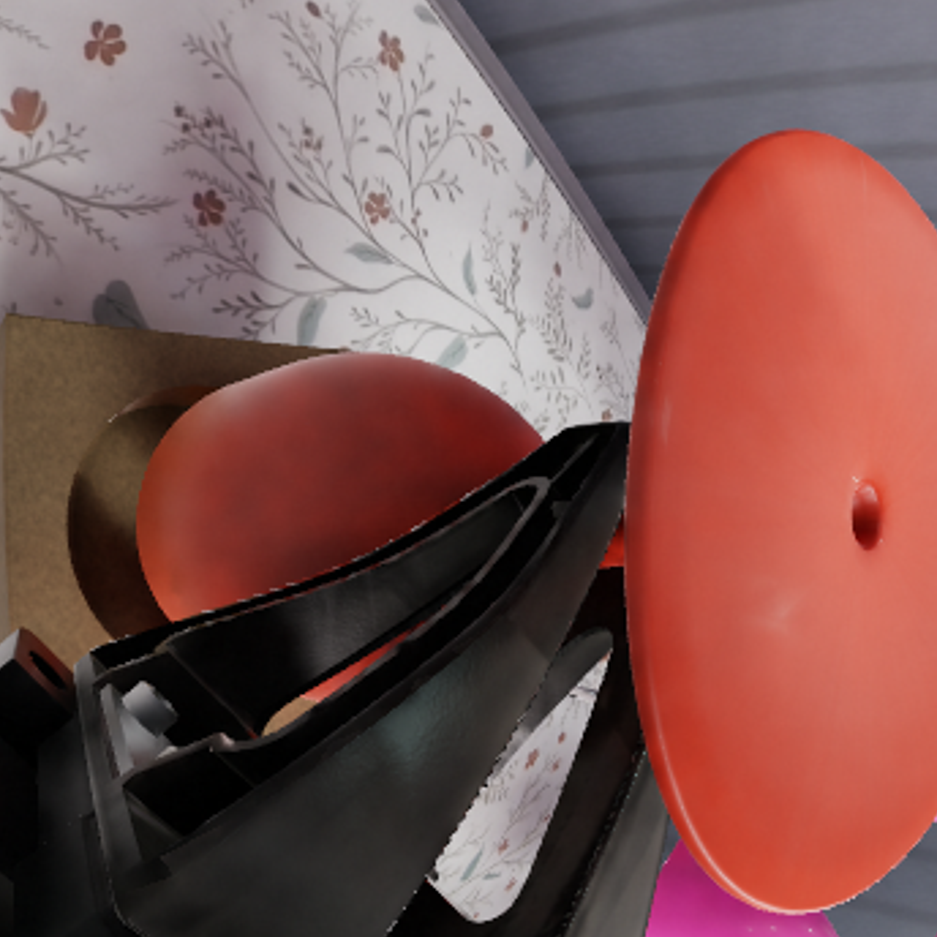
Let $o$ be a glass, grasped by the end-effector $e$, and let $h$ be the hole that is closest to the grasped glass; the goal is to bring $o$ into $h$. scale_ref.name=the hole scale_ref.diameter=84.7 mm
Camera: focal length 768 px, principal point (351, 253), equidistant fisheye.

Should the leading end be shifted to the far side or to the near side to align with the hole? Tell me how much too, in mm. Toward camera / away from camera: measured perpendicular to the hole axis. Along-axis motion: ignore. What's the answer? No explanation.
15.4 mm to the near side
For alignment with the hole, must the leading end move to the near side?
yes
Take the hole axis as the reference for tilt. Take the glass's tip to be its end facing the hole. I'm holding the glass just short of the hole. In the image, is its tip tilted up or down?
Up
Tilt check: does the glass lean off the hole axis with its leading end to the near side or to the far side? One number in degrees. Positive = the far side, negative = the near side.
12.5
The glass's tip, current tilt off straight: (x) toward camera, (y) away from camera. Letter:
y
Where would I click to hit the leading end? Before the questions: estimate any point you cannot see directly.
(286, 524)
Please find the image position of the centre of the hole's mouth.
(217, 532)
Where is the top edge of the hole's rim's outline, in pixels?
(179, 386)
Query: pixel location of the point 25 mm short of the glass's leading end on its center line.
(321, 527)
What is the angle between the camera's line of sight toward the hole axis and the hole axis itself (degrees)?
25.8
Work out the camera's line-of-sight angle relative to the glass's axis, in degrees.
19.4
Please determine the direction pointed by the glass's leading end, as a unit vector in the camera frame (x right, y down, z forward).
[-0.41, 0.30, 0.86]
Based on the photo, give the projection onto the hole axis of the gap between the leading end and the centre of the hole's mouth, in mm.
11.2
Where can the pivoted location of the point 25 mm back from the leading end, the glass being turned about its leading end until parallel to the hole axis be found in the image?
(337, 511)
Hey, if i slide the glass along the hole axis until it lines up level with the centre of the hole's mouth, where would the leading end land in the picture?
(267, 529)
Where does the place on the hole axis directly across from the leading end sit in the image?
(235, 527)
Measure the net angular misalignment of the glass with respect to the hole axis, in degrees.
13.9
